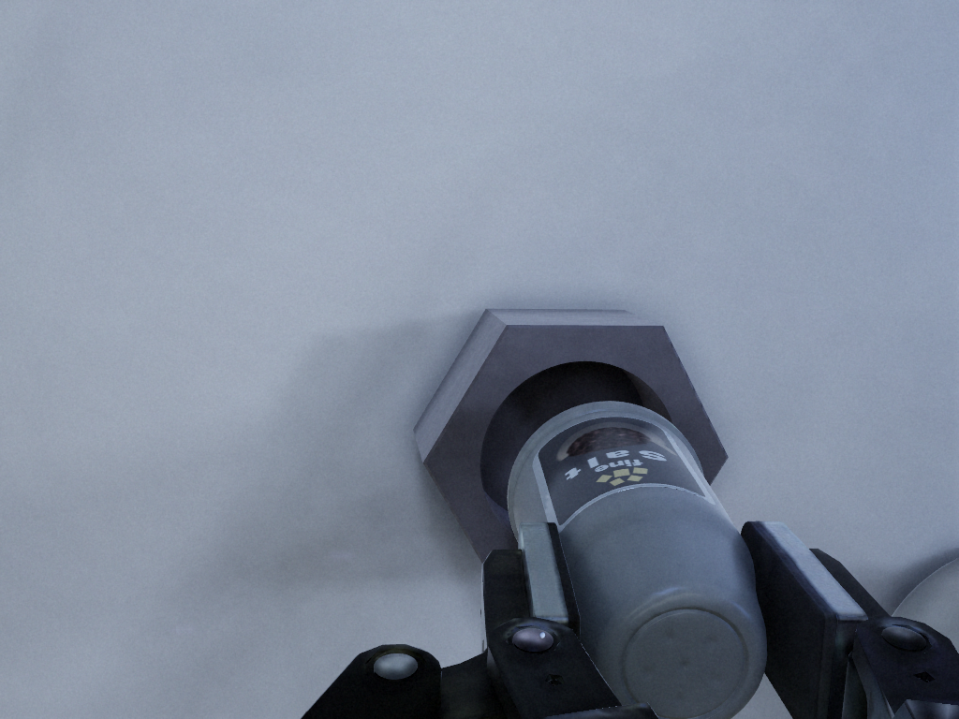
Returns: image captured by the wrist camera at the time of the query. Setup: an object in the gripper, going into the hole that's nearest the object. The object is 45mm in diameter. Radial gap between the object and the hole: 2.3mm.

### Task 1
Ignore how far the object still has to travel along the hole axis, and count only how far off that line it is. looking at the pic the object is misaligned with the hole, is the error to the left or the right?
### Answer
to the right

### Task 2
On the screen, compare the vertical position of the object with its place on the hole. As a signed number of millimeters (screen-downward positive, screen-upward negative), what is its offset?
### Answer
+3.7 mm

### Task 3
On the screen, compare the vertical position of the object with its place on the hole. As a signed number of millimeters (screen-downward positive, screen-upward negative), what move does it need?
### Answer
-3.7 mm

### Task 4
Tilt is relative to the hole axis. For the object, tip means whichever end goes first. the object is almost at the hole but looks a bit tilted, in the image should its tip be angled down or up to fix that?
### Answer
its tip should be angled down.

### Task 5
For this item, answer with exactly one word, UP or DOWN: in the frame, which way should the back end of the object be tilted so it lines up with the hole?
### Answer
UP

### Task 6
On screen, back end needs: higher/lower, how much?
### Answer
Higher, 3°

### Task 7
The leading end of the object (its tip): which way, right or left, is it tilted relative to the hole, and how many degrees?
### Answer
Right, 6°
